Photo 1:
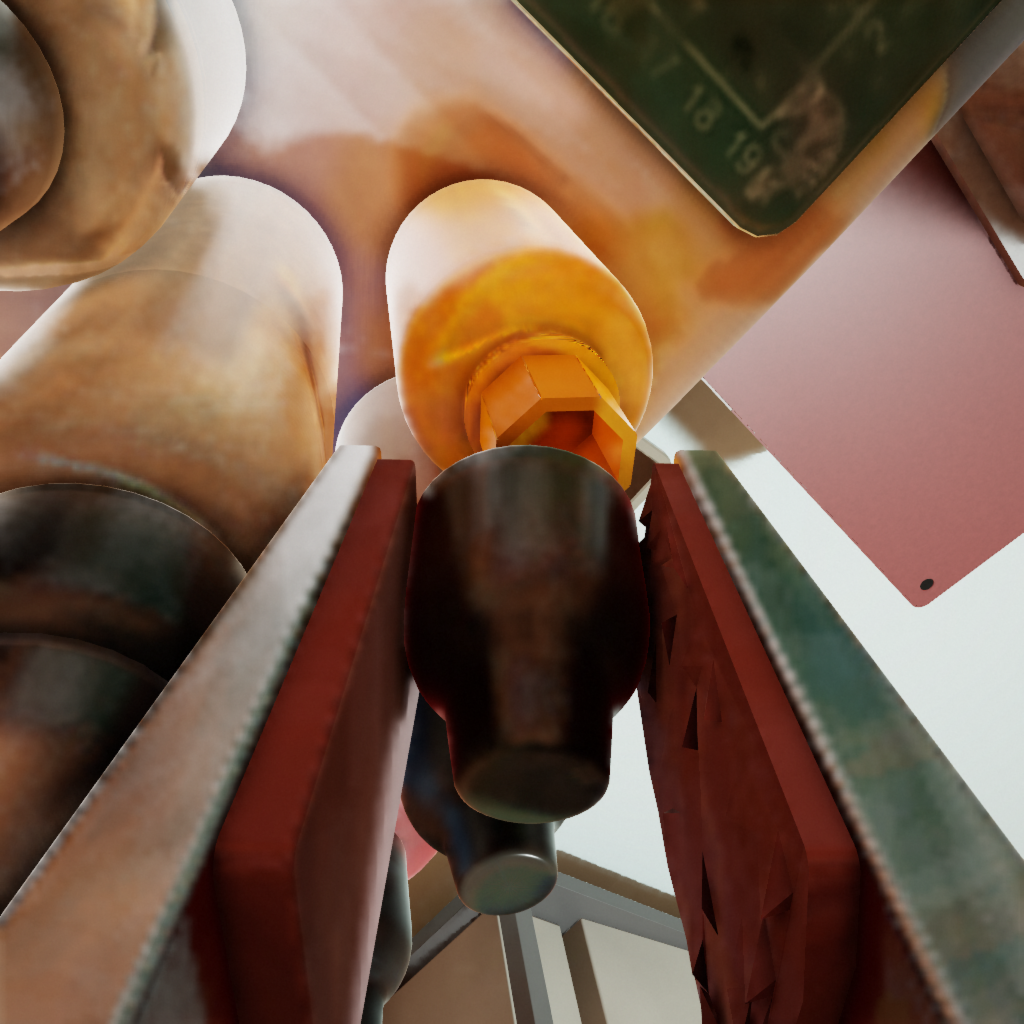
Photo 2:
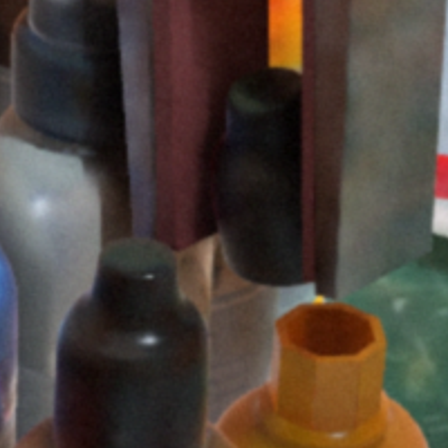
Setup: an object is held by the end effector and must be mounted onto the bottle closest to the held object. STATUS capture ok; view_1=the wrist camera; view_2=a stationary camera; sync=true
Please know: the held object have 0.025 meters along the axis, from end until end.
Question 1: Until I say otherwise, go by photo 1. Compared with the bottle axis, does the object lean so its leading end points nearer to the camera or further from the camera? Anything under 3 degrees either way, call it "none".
nearer

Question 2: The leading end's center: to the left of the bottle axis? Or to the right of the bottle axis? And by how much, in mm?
5.8 mm left

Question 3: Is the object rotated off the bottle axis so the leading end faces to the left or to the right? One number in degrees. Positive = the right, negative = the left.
12
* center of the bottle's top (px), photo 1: [565, 463]
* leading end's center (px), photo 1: [524, 530]
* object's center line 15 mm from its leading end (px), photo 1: [525, 668]
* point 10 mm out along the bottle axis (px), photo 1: [589, 516]
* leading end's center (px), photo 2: [297, 244]
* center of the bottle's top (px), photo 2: [330, 332]
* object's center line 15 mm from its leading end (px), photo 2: [277, 149]
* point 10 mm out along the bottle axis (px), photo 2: [335, 267]
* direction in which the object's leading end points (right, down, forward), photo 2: [0.18, 0.80, 0.57]
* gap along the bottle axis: 11.2 mm
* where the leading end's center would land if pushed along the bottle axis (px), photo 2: [291, 316]
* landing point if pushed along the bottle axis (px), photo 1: [504, 469]

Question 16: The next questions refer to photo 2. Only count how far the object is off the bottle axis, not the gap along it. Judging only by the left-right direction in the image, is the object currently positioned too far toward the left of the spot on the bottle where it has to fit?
Yes
